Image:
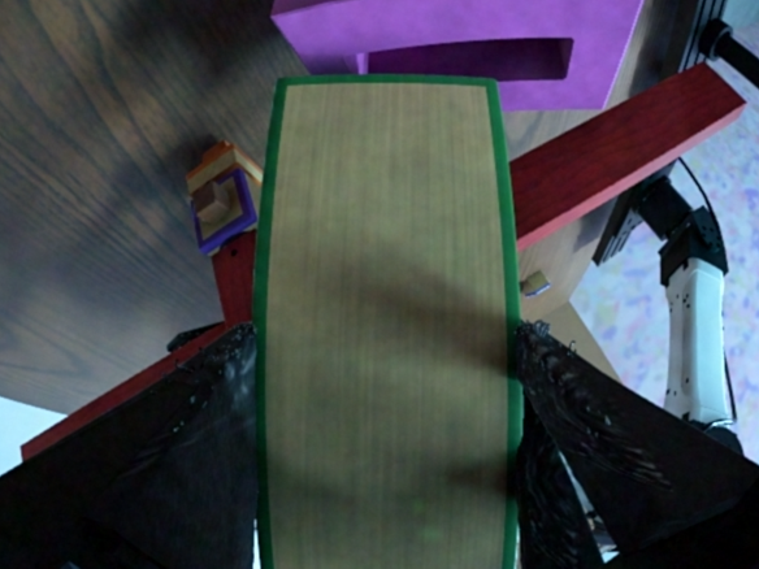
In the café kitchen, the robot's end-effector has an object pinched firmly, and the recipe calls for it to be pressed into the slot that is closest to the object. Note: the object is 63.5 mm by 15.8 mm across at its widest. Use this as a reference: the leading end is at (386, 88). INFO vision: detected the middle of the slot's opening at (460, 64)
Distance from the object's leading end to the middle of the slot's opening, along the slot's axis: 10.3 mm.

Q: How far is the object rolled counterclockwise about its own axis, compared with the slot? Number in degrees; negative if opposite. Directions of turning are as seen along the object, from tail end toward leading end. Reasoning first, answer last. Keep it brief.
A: Across its leading end, its midline runs from (281, 91) to (491, 92)
Matched to the slot, that would run from (289, 105) to (494, 76)
So it's rolled about 14° clockwise
Answer: -14
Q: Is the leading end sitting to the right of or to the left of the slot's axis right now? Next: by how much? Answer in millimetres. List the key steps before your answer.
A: Leading end at (386, 88), slot at (460, 64)
Gap along the axis ≈ 10.3 mm
Pushed straight in, it lands at (387, 61)
Its miss has a component of 73.3 px left
Scale that way ≈ 3.25 px/mm
Offset = 73.3 / 3.25 = 22.6 mm
Answer: Left, 22.6 mm
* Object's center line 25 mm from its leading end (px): (386, 162)
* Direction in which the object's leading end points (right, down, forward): [-0.01, -0.97, 0.22]
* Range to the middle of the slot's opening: 13.3 cm
